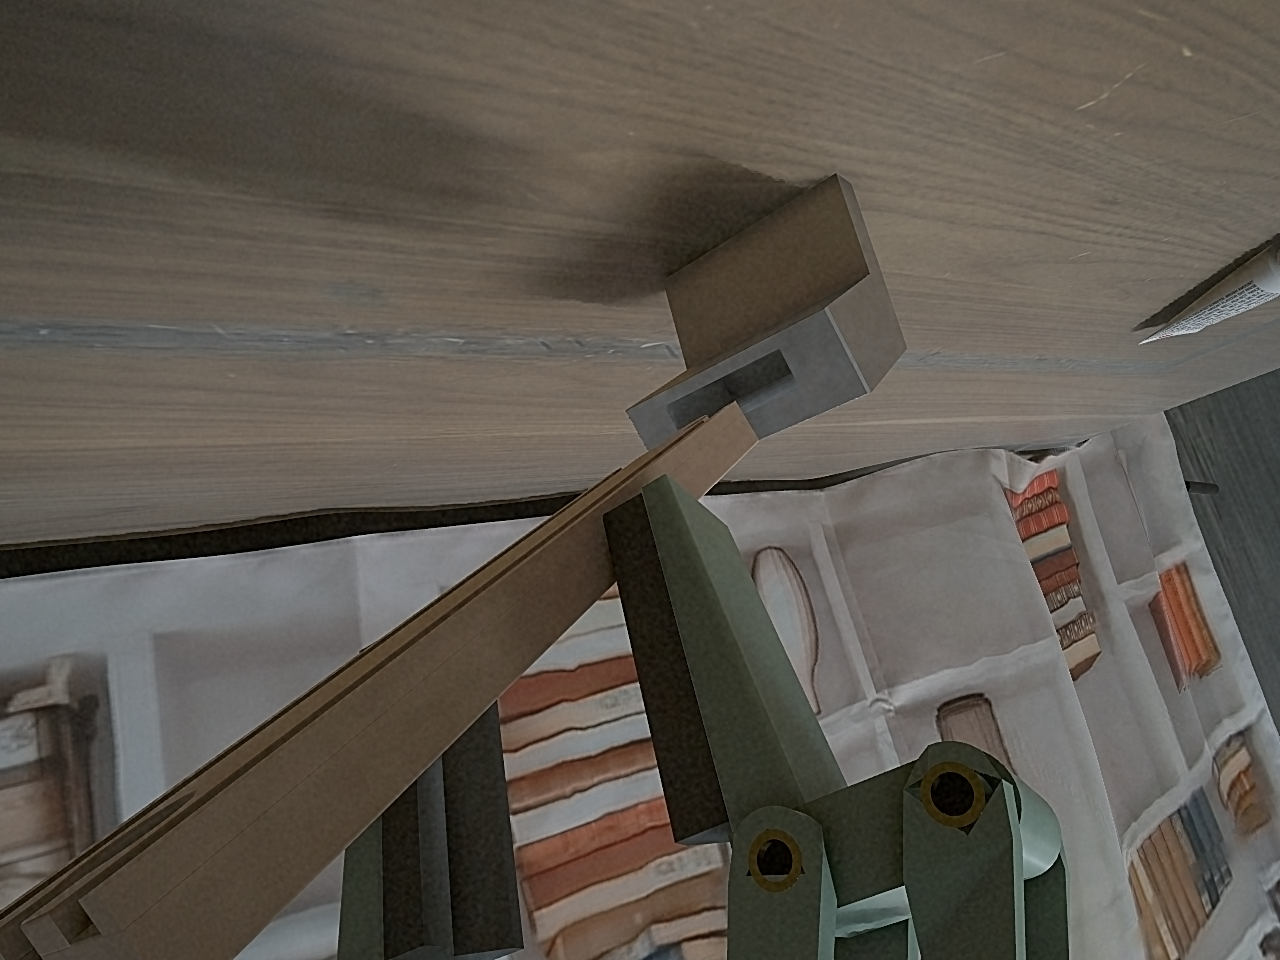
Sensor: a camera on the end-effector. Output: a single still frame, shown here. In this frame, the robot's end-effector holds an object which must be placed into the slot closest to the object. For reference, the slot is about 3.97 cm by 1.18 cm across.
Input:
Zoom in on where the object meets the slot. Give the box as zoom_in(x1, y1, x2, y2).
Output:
zoom_in(340, 220, 1010, 890)
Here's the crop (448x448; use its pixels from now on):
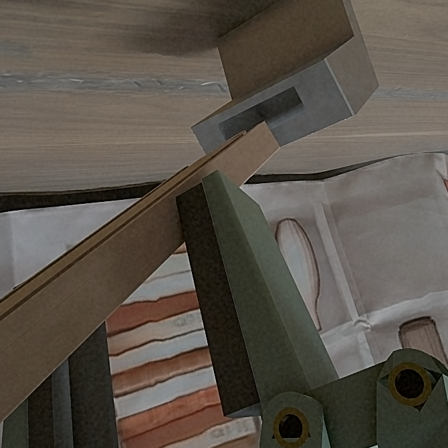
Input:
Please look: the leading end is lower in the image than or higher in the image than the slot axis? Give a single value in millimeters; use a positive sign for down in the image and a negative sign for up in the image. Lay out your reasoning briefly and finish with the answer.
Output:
Leading end at (244, 146), slot at (259, 118)
Gap along the axis ≈ 20.0 mm
Pushed straight in, it lands at (264, 129)
Its miss has a component of 9.7 px down in the image
Scale that way ≈ 2.27 px/mm
Offset = 9.7 / 2.27 = 4.3 mm
=> 4.3
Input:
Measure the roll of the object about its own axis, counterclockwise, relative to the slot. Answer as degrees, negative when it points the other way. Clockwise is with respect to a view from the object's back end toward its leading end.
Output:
4
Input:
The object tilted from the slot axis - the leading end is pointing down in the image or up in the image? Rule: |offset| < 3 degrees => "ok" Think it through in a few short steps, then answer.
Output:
Leading end at (244, 146)
50 mm back along its center line: (189, 190)
If it were straight, that would be at (180, 200)
The difference has a component of 11.9 px up in the image
At about 2.84 px/mm, that's 11.9 / 2.84 = 4.2 mm
Its back end leans asin(4.2 / 50) = 5° that way, so its leading end points down in the image
=> Down
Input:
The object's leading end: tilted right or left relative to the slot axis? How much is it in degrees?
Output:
Left, 4 degrees
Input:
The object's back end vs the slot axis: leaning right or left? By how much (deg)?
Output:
Right, 4 degrees
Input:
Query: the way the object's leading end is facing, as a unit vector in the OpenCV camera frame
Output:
[0.41, -0.32, 0.86]
